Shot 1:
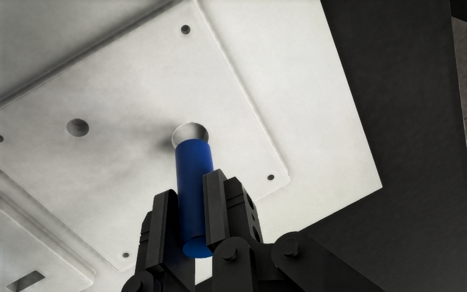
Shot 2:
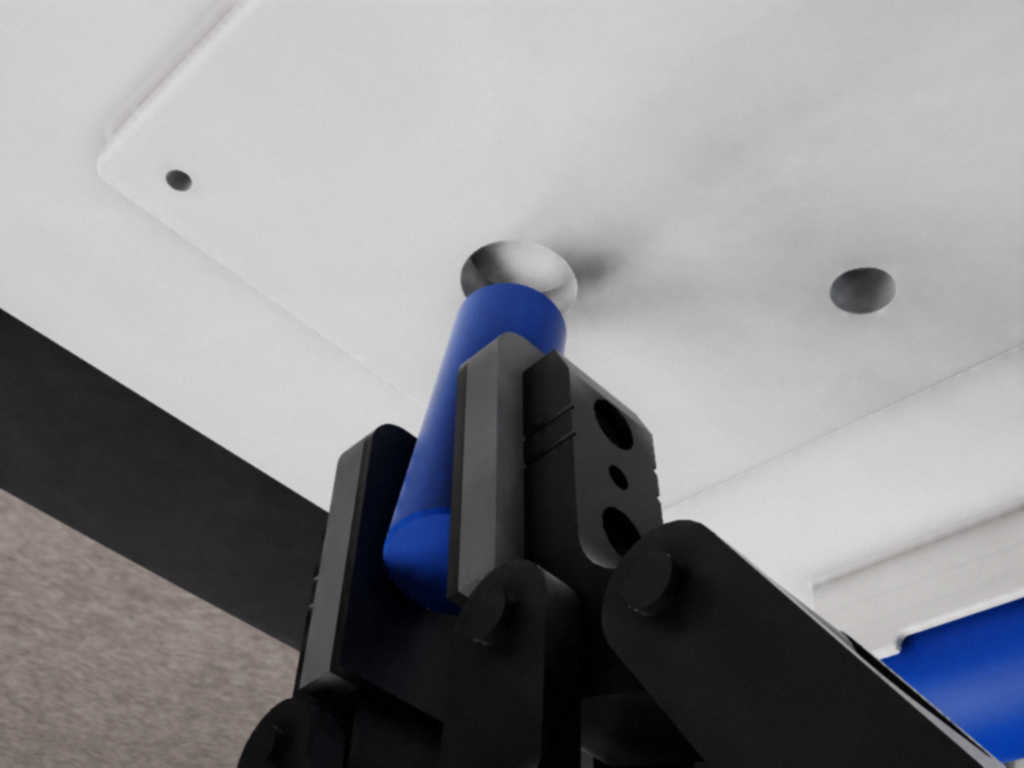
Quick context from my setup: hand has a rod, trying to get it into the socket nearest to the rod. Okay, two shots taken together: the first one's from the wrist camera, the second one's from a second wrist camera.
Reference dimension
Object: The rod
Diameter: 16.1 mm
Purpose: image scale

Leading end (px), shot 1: [192, 150]
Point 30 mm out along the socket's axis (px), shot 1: [200, 176]
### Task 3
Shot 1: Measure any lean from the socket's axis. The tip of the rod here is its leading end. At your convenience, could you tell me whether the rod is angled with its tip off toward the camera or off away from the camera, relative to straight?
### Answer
Toward
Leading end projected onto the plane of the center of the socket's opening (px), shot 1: [190, 139]
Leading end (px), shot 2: [510, 330]
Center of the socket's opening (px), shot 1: [190, 138]
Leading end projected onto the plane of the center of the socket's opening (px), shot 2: [518, 283]
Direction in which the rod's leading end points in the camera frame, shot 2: [0.13, -0.56, 0.82]
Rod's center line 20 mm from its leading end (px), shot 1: [196, 185]
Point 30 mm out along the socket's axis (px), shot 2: [492, 440]
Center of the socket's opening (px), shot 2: [518, 285]
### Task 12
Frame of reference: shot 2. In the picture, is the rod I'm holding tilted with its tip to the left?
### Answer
No
